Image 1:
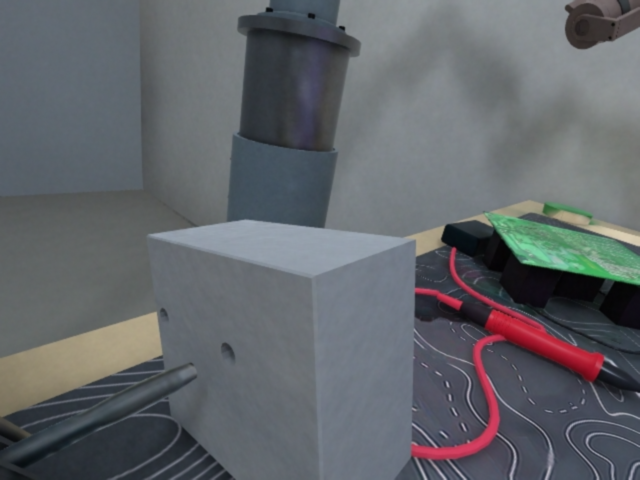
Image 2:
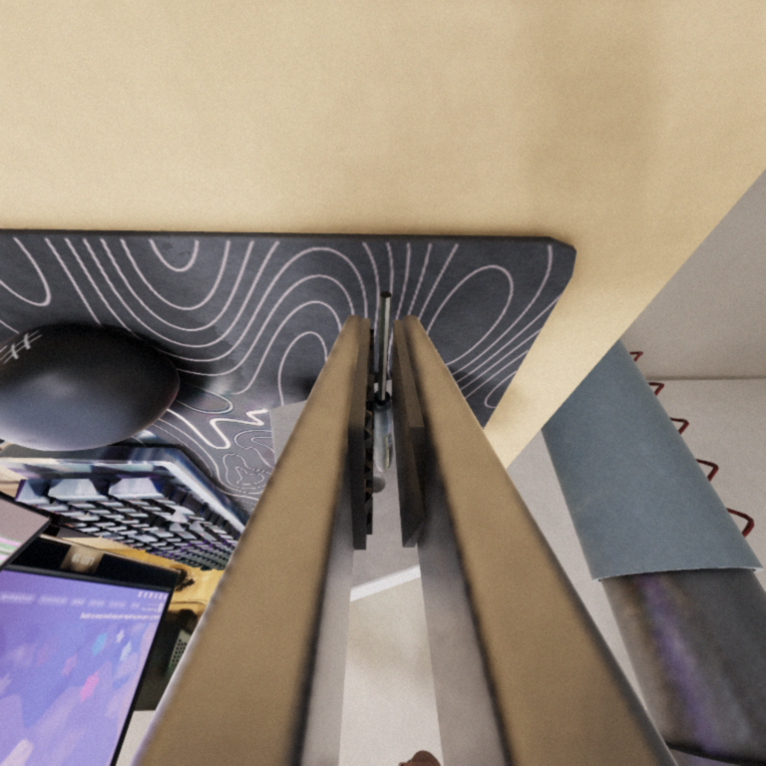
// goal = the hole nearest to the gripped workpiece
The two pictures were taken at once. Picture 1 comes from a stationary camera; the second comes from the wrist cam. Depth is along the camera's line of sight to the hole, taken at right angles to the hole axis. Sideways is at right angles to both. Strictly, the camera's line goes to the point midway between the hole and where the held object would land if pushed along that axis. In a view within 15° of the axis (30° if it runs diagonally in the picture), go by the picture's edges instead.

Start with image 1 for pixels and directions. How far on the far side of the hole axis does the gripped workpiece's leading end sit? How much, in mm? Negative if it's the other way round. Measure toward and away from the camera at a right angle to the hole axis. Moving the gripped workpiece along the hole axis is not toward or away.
4
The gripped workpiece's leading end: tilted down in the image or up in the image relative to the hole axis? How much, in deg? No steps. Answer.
1° up
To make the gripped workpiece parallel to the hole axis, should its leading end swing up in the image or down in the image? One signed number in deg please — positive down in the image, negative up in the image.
1
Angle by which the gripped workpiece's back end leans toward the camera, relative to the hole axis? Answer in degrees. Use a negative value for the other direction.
-1
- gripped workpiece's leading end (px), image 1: [192, 370]
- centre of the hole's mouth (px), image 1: [228, 354]
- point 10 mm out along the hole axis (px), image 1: [197, 369]
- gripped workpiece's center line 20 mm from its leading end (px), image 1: [118, 406]
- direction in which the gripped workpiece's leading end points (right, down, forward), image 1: [0.68, -0.19, 0.71]
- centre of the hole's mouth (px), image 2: [375, 483]
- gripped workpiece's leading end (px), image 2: [383, 466]
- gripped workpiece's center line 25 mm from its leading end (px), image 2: [383, 434]
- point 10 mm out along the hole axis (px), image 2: [375, 473]
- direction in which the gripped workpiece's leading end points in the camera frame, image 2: [0.00, 0.61, 0.79]
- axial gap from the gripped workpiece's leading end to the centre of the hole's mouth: 10 mm
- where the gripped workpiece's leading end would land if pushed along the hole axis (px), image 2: [383, 475]
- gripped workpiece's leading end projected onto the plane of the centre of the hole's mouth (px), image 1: [221, 356]
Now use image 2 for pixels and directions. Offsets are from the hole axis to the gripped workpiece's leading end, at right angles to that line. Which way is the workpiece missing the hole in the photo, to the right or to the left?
It's missing it to the right.
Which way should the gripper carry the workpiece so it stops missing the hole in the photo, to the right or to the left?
It should carry it to the left.
